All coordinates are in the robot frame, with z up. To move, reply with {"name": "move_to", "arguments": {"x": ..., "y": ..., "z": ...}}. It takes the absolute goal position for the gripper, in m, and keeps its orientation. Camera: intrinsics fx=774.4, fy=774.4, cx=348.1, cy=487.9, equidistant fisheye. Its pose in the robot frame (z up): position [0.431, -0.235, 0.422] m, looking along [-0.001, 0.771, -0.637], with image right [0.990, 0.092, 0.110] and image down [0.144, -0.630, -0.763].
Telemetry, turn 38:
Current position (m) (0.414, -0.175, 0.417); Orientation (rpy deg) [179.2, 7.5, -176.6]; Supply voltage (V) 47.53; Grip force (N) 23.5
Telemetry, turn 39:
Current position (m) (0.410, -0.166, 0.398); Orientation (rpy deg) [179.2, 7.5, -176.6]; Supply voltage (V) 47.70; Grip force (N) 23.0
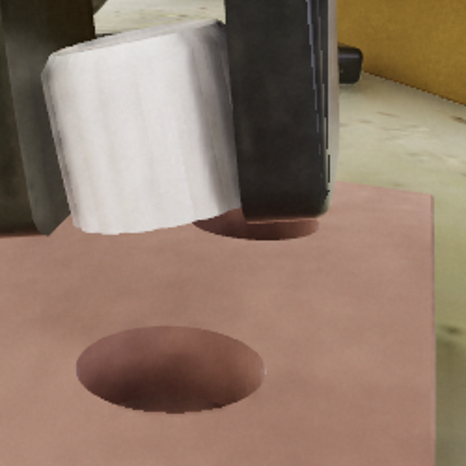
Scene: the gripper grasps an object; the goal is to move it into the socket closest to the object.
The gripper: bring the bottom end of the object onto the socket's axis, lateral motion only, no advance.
{"name": "move_to", "arguments": {"x": 0.410, "y": -0.166, "z": 0.398}}

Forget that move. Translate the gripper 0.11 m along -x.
{"name": "move_to", "arguments": {"x": 0.300, "y": -0.166, "z": 0.398}}

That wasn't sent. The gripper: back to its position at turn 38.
{"name": "move_to", "arguments": {"x": 0.414, "y": -0.175, "z": 0.417}}

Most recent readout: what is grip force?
23.0 N
